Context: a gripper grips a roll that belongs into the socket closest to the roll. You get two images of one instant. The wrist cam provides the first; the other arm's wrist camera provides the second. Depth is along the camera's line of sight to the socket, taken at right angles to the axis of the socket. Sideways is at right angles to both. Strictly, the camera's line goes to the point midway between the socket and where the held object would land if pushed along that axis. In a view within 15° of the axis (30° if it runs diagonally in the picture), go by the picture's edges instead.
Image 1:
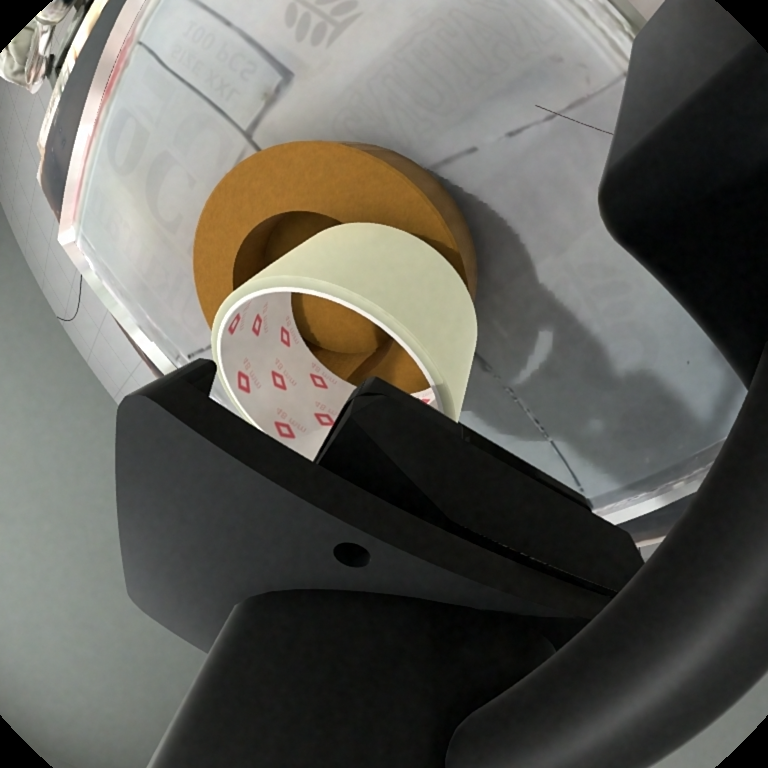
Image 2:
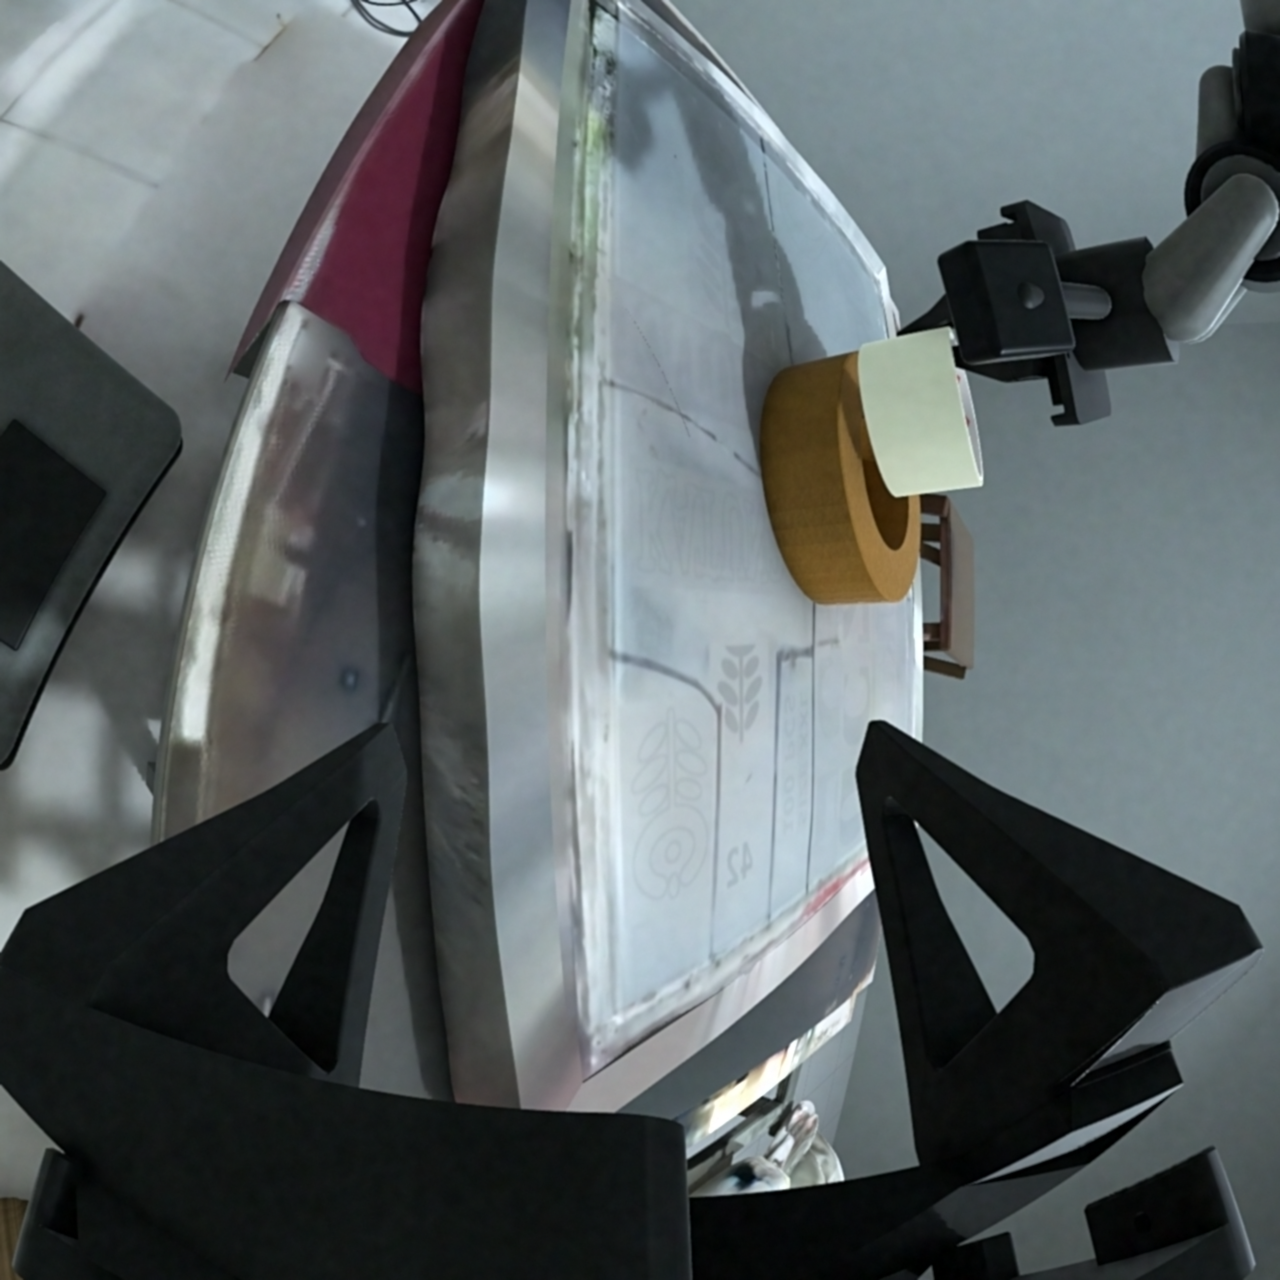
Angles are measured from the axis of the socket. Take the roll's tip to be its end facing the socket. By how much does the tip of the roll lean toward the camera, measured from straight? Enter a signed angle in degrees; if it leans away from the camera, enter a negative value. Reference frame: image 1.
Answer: 4°

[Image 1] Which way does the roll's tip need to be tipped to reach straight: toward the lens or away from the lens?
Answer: Away from the lens, by 4°.

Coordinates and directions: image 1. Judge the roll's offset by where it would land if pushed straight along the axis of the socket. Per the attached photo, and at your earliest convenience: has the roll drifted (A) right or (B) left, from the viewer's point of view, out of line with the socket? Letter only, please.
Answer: A

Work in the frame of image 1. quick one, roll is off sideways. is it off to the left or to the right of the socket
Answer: to the right
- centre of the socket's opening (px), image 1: (306, 304)
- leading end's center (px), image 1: (372, 323)
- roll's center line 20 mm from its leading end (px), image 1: (352, 351)
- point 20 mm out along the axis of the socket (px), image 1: (283, 324)
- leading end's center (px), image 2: (882, 420)
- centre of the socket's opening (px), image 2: (887, 475)
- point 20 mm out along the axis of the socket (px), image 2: (920, 471)
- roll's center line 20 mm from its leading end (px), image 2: (917, 413)
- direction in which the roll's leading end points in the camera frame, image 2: [-0.81, 0.05, 0.58]
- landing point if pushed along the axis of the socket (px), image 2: (869, 422)
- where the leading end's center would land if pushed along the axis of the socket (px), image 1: (377, 316)
